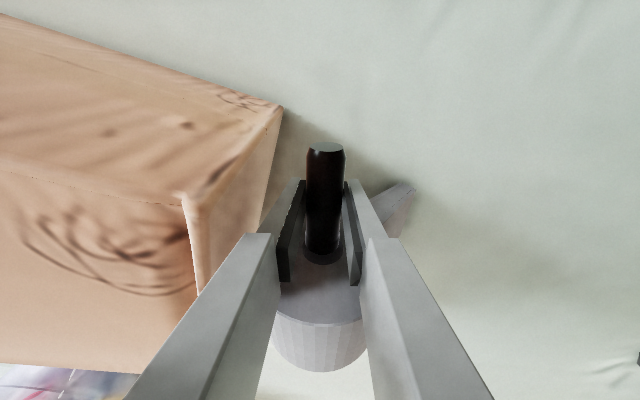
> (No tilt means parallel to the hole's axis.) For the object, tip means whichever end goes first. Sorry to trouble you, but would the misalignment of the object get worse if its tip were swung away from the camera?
No
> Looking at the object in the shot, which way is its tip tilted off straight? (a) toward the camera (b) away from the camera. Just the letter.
a
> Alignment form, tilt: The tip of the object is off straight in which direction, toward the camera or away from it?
The tip is off straight by 2° toward the camera.
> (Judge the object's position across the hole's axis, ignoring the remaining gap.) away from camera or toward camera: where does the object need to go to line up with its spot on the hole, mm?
toward camera, 3.2 mm
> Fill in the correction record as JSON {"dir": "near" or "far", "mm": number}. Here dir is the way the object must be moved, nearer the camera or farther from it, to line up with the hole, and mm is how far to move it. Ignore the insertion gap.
{"dir": "near", "mm": 3.2}
